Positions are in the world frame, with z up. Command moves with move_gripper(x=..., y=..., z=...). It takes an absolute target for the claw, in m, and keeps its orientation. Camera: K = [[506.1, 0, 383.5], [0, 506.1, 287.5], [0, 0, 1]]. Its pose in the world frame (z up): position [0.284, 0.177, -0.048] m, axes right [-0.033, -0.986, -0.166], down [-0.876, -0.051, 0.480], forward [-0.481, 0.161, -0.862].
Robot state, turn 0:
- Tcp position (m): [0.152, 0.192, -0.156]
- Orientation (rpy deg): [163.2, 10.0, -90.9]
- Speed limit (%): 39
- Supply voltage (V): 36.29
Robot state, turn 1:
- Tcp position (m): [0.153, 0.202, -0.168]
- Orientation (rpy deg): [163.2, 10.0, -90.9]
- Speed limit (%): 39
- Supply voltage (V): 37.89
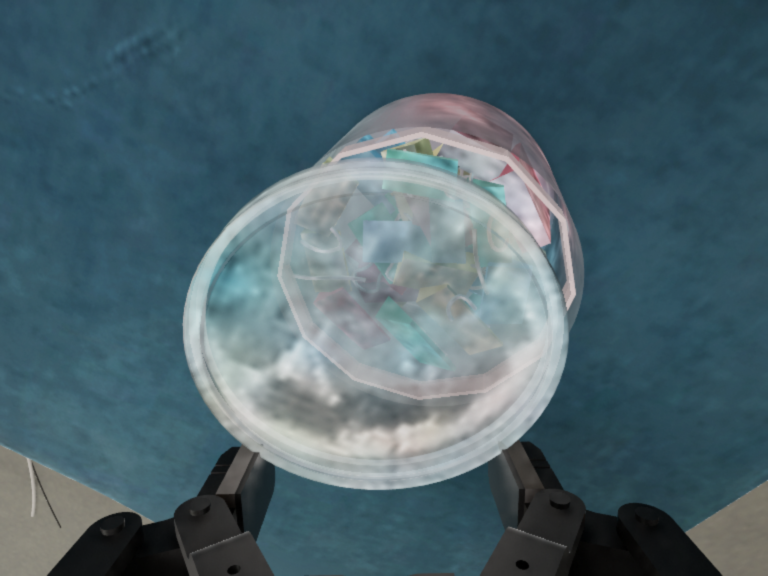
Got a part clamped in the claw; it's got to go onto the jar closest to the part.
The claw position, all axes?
[0.153, 0.202, -0.168]
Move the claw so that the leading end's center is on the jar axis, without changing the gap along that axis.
move_gripper(x=0.158, y=0.192, z=-0.168)
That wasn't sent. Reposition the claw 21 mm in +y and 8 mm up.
move_gripper(x=0.153, y=0.223, z=-0.160)
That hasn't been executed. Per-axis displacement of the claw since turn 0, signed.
[0.001, 0.010, -0.012]
